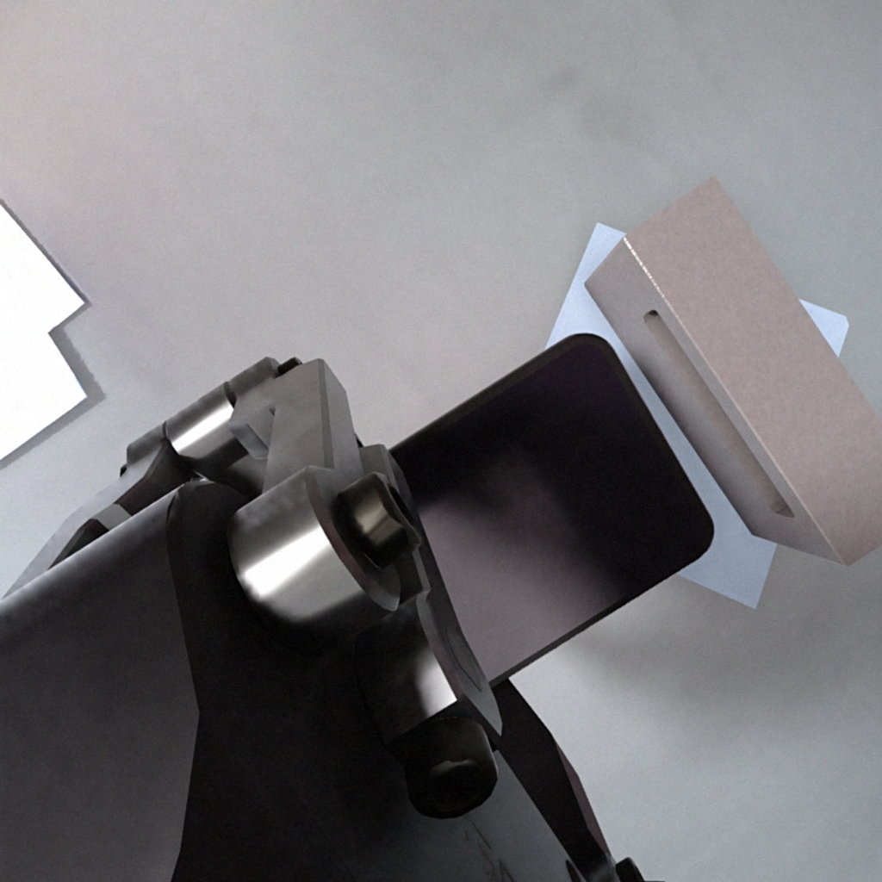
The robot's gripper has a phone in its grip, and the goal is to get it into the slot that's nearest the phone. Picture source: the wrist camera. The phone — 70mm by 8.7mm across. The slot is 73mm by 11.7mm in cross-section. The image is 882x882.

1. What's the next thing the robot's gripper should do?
Twist the phone 6° anticlockwise, as seen from its tail end. Move the phone 4 mm toward the bottom of the picture and 17 mm away from the viewer. Then slide it straight in.
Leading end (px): (659, 432)
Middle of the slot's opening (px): (716, 414)
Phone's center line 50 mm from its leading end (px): (501, 531)
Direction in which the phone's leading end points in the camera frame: [0.85, -0.53, -0.01]
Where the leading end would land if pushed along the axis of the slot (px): (727, 386)
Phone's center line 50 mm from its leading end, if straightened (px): (503, 535)
